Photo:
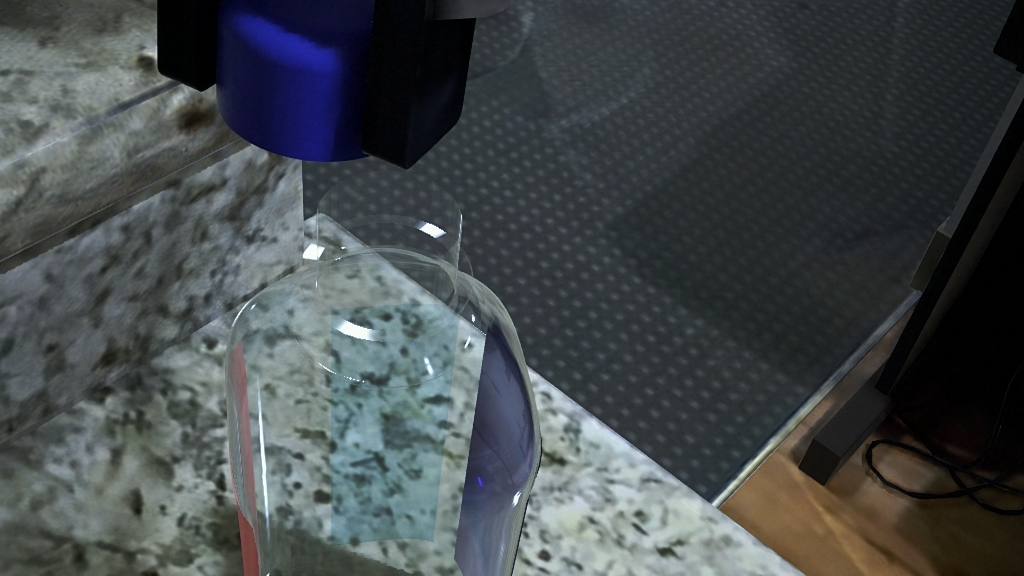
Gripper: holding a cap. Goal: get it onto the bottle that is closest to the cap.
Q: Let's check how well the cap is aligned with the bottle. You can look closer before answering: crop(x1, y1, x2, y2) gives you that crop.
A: crop(110, 0, 640, 530)
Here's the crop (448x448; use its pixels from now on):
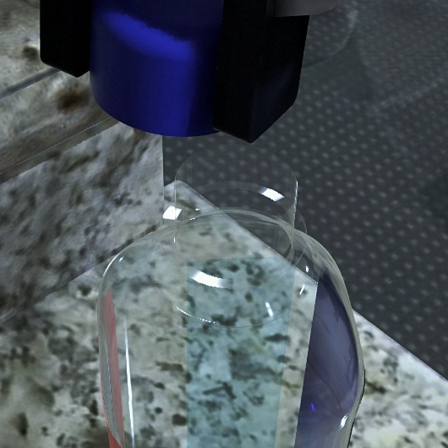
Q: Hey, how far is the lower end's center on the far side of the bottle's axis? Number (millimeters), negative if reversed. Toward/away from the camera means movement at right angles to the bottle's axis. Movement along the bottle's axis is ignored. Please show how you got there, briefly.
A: Lower end at (174, 88), bottle at (236, 183)
Gap along the axis ≈ 22.7 mm
Pushed straight on, it lands at (176, 177)
Its miss has a component of 4.9 px away from the camera
Scale that way ≈ 3.26 px/mm
Offset = 4.9 / 3.26 = 1.5 mm
Final answer: 1.5
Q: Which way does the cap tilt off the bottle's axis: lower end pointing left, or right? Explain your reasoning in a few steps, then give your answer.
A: Lower end at (174, 88)
10 mm back along its center line: (177, 42)
If it were straight, that would be at (173, 44)
The difference has a component of 3.9 px right
At about 5.56 px/mm, that's 3.9 / 5.56 = 0.7 mm
Its top leans asin(0.7 / 10) = 4° that way, so its lower end points left
Final answer: Left
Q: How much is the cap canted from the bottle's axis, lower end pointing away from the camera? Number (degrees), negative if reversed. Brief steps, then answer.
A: If it were straight, the cap would be seen about 53° from end-on
It's seen about 56° from end-on
Its top leans 56 - 53 = 3° away from the camera, so its lower end points toward the camera
Final answer: -3
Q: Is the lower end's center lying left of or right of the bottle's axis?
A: Left
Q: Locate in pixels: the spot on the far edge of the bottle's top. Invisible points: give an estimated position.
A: (235, 143)
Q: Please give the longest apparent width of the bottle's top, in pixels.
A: 123
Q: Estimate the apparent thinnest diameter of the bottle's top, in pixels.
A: 82
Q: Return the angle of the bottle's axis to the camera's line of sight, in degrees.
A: 48
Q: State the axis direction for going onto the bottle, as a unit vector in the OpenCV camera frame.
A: [-0.11, 0.70, 0.71]
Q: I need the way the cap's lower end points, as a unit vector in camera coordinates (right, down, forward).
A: [-0.17, 0.73, 0.66]
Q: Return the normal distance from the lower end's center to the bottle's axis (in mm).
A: 12.5
